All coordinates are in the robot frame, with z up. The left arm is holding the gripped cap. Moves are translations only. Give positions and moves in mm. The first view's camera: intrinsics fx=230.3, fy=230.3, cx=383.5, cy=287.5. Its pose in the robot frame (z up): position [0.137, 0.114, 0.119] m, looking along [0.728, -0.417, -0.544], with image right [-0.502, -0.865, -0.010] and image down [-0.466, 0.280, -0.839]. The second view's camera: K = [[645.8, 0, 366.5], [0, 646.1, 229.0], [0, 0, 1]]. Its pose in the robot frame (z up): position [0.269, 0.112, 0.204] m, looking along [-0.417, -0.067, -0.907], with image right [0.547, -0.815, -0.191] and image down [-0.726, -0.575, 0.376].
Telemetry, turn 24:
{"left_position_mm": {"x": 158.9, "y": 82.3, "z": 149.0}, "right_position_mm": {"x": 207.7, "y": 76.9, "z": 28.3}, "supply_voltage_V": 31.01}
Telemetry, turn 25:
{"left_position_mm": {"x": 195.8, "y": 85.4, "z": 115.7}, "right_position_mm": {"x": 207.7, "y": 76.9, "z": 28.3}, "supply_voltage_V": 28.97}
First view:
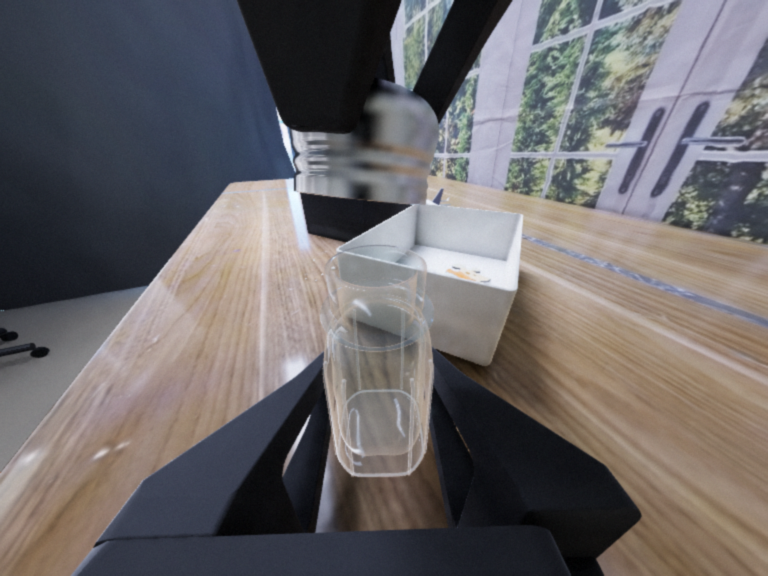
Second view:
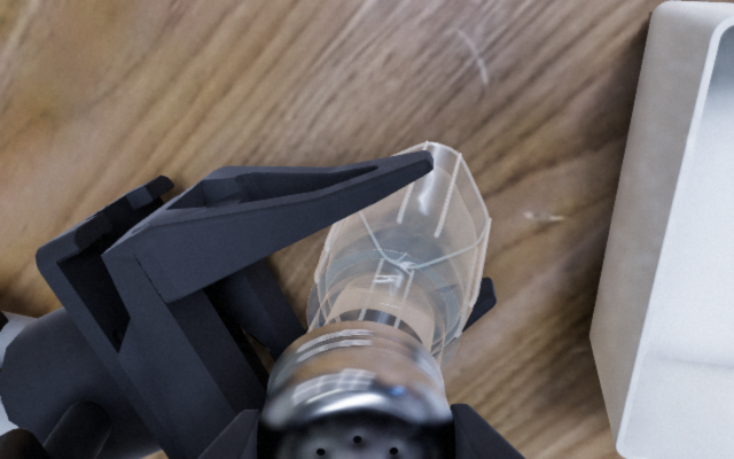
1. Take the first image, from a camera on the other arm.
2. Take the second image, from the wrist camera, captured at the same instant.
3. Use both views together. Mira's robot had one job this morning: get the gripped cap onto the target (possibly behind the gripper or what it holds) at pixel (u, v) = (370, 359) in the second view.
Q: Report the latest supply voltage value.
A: 28.97 V

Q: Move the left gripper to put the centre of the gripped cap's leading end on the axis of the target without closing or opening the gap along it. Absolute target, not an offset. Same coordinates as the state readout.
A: {"x": 192.2, "y": 83.8, "z": 115.7}
